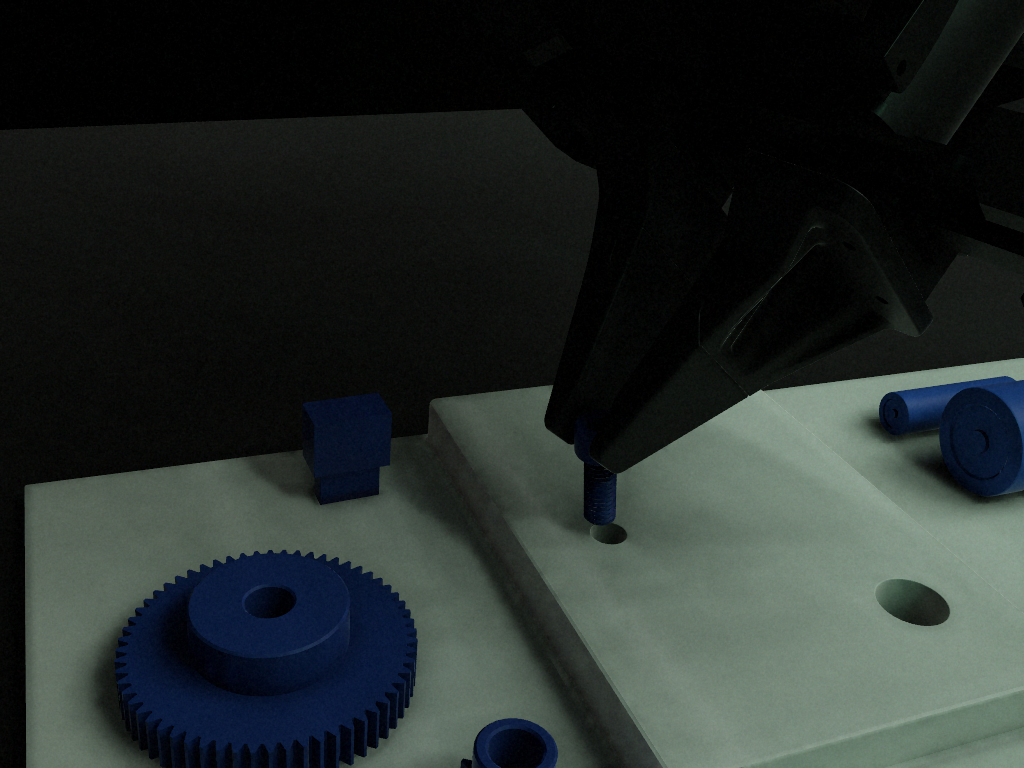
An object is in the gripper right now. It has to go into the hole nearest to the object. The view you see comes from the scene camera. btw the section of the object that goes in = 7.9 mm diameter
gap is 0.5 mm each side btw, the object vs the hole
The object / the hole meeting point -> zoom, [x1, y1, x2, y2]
[560, 460, 680, 580]
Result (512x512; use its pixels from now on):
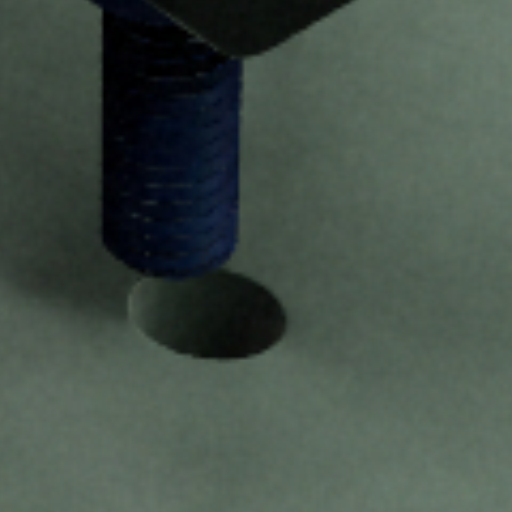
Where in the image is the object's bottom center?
(168, 238)
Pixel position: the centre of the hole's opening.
(206, 310)
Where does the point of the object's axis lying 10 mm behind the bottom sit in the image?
(171, 102)
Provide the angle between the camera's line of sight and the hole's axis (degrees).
54.8
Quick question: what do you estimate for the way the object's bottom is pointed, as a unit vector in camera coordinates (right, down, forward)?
[0.03, 0.84, 0.55]
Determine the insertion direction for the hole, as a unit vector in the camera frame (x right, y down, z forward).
[-0.08, 0.88, 0.47]
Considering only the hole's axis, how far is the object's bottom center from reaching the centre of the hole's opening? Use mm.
5 mm
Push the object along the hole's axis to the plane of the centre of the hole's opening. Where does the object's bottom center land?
(158, 310)
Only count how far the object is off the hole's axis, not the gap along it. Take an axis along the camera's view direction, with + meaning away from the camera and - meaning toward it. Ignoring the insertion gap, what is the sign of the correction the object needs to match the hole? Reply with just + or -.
+
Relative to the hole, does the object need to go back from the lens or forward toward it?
Back from the lens, 1 mm.
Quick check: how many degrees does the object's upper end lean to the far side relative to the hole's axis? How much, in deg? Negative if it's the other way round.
-6.1
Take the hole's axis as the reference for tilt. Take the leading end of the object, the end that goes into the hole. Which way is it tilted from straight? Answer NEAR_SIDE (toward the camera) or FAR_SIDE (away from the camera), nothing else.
FAR_SIDE
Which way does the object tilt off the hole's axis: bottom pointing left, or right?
right
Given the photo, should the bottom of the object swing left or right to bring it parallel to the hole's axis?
left
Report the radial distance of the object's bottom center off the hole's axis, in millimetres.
3
